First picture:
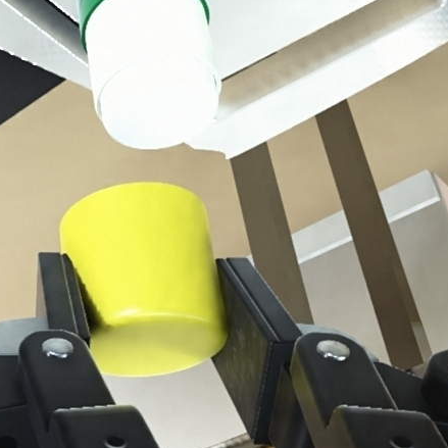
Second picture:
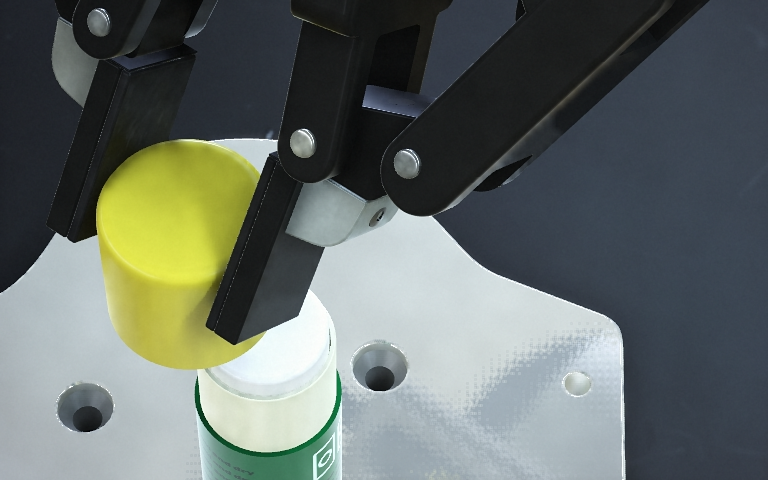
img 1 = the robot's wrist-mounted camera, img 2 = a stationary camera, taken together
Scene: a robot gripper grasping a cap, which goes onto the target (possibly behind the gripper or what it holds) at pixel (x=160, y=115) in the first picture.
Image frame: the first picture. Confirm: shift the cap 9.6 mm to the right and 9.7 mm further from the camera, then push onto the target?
Not yet. That move goes the wrong way. Move the cap 9.6 mm to the right and 9.7 mm nearer to the camera. Then push it straight on.
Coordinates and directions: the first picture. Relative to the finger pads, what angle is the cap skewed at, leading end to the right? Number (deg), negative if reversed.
-2
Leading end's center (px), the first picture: (132, 223)
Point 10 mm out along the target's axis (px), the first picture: (167, 153)
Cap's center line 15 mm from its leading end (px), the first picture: (140, 285)
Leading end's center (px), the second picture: (192, 297)
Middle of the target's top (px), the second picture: (264, 326)
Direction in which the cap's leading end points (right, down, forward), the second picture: [-0.01, 0.55, 0.83]
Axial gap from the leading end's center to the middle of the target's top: 19.6 mm
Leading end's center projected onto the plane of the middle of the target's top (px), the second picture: (198, 351)
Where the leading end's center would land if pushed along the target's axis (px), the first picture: (121, 150)
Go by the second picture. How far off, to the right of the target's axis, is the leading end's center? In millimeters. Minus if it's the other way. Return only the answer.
-13.0
